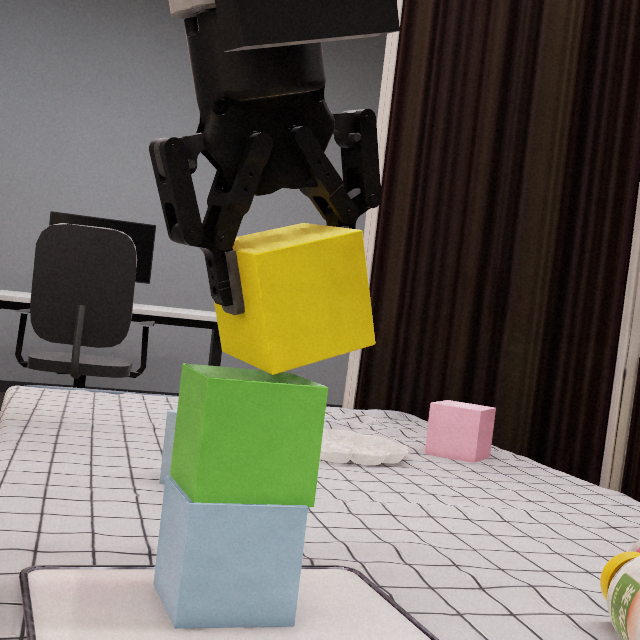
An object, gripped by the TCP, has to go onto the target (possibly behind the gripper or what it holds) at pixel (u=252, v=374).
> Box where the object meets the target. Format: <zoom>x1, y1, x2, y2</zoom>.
<zoom>180, 150, 520, 490</zoom>
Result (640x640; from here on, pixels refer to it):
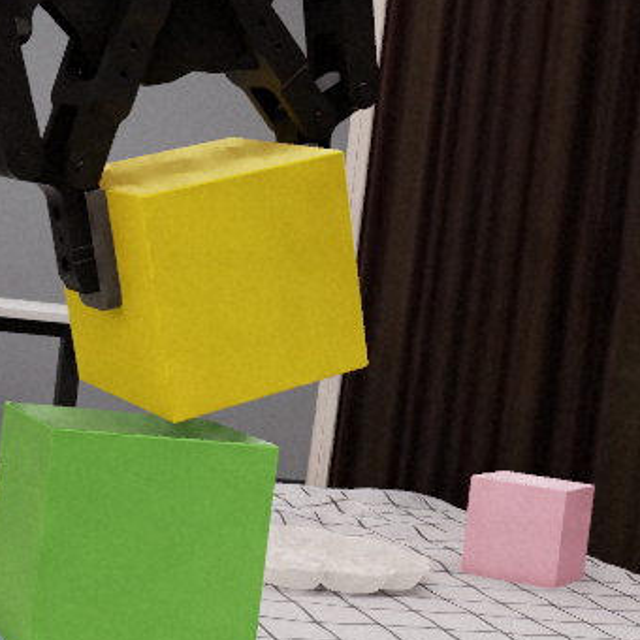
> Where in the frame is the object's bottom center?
(220, 373)
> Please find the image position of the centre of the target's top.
(136, 422)
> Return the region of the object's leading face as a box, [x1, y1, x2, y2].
[78, 331, 369, 424]
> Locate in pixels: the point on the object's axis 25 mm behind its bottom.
(209, 300)
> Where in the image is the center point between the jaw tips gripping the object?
(207, 278)
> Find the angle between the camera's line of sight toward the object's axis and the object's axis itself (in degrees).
74
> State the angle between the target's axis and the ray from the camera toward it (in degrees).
84
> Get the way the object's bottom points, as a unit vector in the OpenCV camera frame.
[0.13, 0.96, 0.25]
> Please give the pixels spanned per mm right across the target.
3.2
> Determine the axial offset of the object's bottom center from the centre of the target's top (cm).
1.73
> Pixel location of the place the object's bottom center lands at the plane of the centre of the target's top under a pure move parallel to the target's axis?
(214, 426)
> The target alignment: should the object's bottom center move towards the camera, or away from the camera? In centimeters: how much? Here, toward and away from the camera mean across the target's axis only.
Unclear from this view: probably between 1.70 cm towards and 0.80 cm away. A closer look or another angle would help.
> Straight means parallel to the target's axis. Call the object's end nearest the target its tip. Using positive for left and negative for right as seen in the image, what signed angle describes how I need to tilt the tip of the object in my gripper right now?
14°
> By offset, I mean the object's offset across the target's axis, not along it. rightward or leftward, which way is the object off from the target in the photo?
rightward
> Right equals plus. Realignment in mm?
-24.9 mm
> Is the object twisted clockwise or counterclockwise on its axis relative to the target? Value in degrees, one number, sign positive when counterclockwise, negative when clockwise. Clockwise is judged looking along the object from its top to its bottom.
10
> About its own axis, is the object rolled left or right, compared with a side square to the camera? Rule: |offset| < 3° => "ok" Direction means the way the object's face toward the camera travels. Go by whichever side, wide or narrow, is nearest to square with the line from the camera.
Right
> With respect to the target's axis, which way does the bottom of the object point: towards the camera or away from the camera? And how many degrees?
13° away
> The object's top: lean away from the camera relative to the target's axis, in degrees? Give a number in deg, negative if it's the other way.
-13
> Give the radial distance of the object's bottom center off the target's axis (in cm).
2.85
